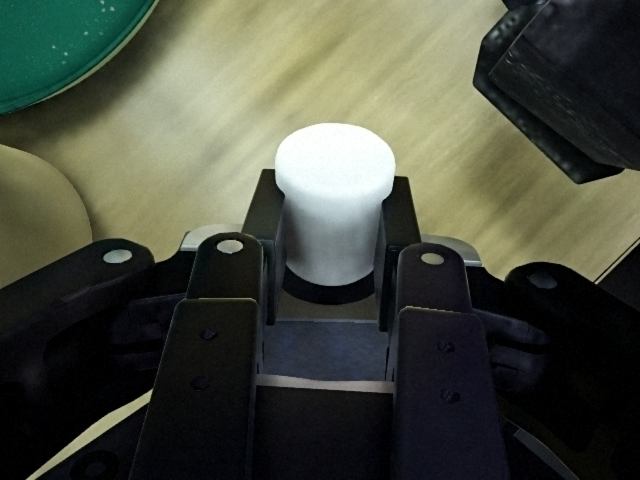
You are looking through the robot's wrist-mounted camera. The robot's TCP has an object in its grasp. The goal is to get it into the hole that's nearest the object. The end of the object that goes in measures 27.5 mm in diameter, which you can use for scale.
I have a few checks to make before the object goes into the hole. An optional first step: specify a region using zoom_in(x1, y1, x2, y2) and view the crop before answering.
zoom_in(170, 110, 510, 450)
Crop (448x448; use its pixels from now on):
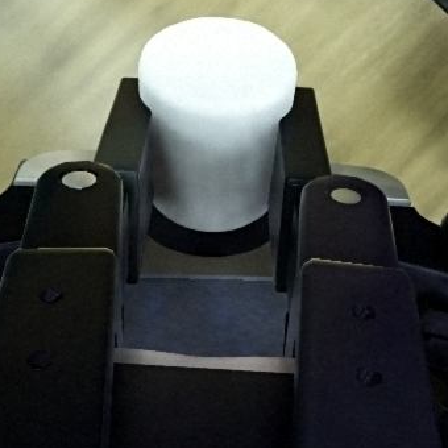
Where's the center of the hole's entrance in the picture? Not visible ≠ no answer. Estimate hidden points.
x=208, y=216
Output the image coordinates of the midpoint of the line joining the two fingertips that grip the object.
x=214, y=132
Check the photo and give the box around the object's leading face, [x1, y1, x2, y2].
[146, 143, 275, 236]
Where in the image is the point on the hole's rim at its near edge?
x=206, y=256
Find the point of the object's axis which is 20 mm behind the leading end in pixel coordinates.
x=215, y=111
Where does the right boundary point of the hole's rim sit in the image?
x=278, y=220
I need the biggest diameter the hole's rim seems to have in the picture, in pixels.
140
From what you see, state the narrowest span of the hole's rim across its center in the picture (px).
74
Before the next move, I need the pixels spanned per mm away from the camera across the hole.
2.5
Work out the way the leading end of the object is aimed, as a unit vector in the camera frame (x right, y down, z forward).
[-0.02, 0.71, 0.70]
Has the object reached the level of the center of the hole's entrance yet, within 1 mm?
no
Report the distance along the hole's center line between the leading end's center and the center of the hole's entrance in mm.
10 mm
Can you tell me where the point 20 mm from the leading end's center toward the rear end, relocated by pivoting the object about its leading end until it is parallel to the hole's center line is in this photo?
x=215, y=96
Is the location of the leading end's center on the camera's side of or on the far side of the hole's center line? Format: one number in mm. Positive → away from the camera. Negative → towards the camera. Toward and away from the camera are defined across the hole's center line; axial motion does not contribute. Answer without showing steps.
-5
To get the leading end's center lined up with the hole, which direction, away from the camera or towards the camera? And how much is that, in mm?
5 mm away
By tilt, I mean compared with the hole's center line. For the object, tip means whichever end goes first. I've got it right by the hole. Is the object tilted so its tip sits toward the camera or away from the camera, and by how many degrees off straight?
Tip away from the camera, 16°
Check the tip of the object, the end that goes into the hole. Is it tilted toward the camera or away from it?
Away from it
